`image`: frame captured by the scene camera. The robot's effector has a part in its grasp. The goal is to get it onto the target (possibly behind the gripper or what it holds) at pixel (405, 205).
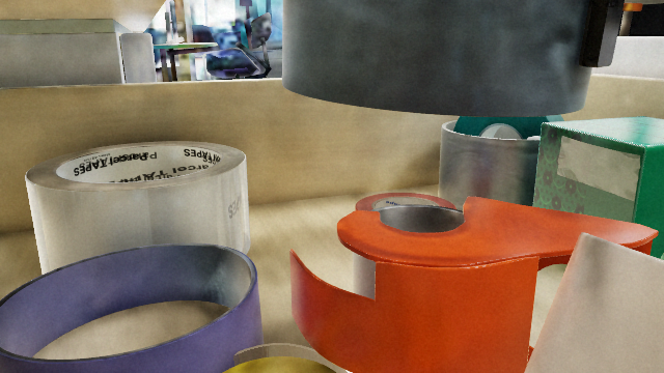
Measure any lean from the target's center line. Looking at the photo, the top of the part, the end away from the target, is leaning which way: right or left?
right

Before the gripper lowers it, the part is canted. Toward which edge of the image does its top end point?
Right

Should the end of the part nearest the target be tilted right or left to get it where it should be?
right

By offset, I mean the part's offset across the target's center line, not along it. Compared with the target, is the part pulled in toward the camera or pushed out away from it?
Pulled in

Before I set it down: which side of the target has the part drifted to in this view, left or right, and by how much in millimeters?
Right, 9 millimeters
